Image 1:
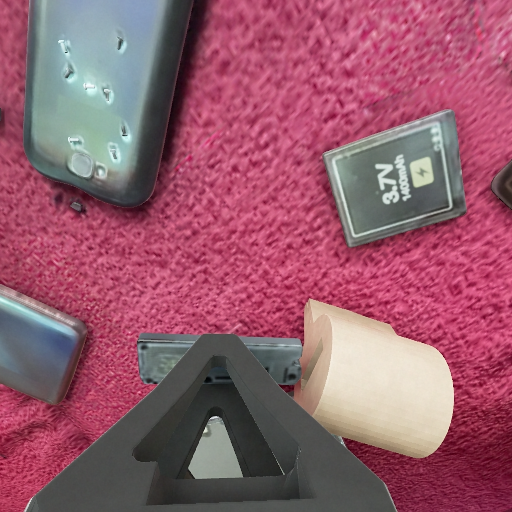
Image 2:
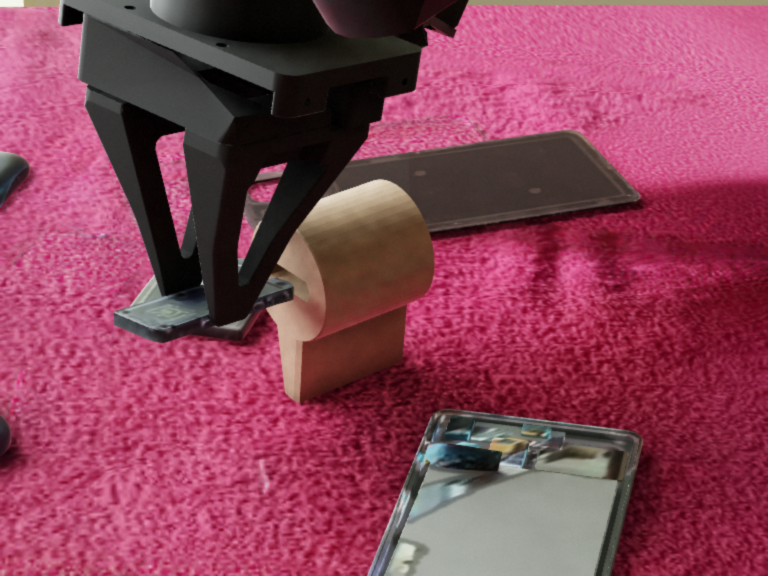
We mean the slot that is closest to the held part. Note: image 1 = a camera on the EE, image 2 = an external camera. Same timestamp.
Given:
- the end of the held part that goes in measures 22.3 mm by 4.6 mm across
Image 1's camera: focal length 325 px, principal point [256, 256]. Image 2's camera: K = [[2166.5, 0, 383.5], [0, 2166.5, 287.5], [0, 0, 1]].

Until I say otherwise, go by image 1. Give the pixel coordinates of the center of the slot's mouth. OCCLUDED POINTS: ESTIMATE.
[311, 365]

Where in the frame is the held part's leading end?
[302, 362]

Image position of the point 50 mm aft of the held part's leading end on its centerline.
[180, 360]

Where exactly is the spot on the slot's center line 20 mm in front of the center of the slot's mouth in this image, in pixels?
[265, 352]

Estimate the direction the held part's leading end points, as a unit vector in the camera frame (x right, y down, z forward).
[0.99, 0.05, 0.10]

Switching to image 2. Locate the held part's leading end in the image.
[276, 282]

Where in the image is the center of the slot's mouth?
[287, 280]

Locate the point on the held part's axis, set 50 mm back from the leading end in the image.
[172, 316]

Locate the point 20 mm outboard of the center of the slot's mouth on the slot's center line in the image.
[239, 297]

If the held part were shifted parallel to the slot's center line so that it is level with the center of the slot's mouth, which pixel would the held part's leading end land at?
[286, 279]

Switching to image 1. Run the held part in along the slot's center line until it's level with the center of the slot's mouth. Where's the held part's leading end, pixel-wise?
[311, 365]

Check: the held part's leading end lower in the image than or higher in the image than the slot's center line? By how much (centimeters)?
0.0 cm

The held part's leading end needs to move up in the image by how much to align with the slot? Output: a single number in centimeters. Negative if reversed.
0.0

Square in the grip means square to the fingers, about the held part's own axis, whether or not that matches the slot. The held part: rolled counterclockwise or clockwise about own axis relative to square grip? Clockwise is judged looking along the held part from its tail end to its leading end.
Counterclockwise

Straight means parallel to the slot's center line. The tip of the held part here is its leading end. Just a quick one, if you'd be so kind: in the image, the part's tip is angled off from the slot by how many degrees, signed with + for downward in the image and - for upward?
-15°

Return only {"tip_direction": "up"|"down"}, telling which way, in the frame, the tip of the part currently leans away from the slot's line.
{"tip_direction": "up"}
